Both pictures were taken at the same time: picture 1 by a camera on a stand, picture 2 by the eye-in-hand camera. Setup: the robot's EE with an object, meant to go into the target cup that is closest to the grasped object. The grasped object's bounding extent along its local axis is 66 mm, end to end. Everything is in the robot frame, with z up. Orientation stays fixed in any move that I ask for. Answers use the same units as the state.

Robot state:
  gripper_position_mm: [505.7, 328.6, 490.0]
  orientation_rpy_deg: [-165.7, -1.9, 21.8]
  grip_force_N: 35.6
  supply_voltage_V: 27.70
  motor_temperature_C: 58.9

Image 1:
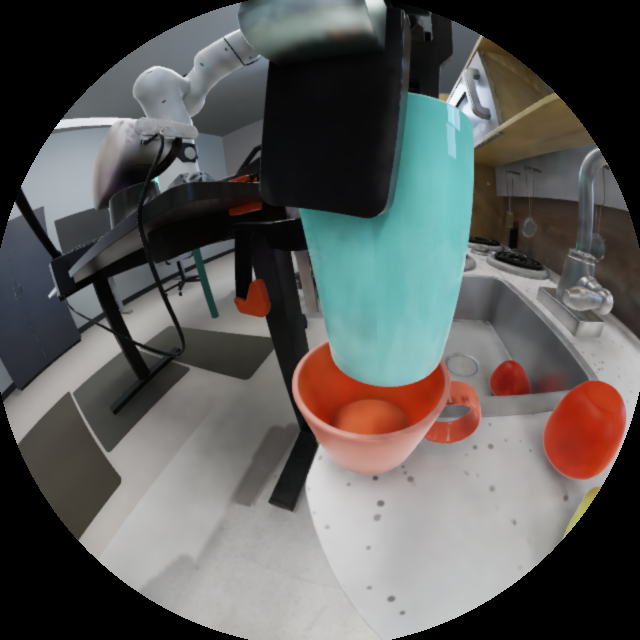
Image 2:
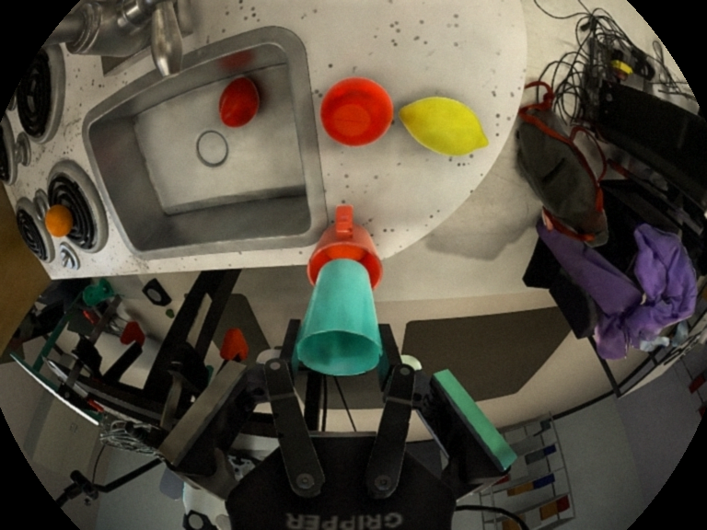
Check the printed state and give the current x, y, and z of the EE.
[505.7, 328.6, 490.0]
